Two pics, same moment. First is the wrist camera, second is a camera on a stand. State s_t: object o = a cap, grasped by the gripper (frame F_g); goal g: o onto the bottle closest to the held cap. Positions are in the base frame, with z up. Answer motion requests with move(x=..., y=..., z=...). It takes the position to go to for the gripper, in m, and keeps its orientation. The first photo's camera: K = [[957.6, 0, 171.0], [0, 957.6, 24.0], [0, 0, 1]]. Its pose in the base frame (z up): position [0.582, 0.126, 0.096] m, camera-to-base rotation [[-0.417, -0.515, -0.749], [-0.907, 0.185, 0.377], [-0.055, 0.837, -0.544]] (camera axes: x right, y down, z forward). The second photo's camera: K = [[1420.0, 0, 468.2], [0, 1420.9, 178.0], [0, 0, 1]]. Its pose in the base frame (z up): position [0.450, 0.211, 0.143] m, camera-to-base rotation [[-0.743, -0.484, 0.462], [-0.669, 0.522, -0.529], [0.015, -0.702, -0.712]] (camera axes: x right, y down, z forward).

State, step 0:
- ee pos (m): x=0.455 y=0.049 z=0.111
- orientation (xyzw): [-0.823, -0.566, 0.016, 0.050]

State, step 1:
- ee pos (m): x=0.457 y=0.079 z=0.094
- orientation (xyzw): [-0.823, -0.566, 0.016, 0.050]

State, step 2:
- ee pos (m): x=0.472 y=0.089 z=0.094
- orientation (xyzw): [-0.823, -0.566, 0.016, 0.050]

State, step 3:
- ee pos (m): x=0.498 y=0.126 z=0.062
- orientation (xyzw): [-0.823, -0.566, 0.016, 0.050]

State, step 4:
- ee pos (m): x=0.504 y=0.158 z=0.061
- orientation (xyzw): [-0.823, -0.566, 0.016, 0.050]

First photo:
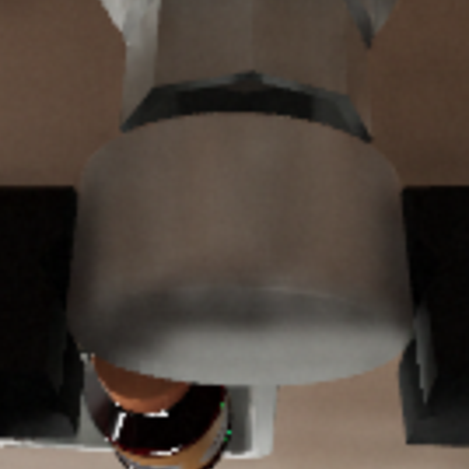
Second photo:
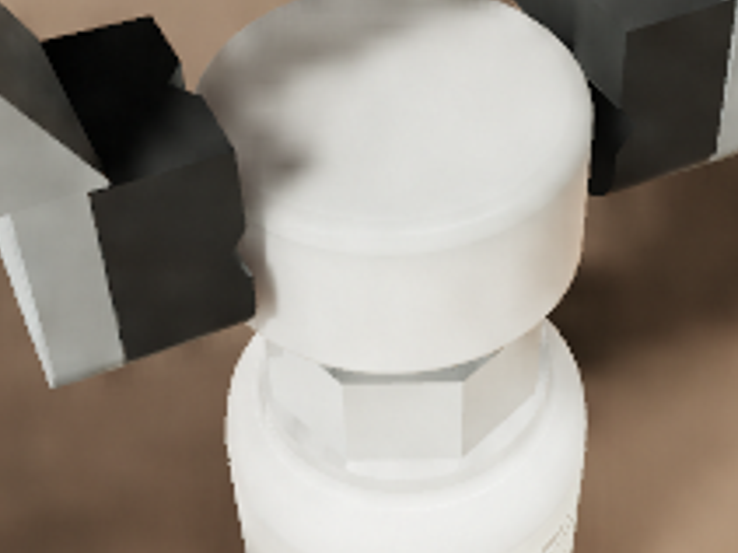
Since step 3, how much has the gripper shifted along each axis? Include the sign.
x=0.006 y=0.032 z=-0.001
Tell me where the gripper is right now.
x=0.504 y=0.158 z=0.061
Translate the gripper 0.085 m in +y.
move(x=0.504, y=0.243, z=0.061)
